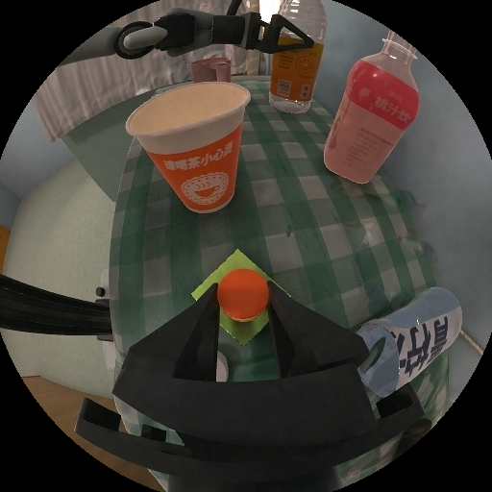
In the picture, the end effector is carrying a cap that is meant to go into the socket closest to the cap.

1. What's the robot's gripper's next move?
Tilt the cap's upper end 6° down in the image, pivoting on its leading end. Then push it straight in.
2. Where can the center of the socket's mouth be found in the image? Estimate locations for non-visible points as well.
x=243, y=298
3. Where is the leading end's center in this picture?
x=243, y=297
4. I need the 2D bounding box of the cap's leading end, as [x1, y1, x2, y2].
[219, 275, 267, 321]
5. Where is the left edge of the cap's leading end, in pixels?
x=219, y=297
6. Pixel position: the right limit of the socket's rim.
x=267, y=298
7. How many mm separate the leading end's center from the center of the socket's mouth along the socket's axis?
Can't tell exactly from nearly end-on: probably 0 to 13 mm. A side view would help.
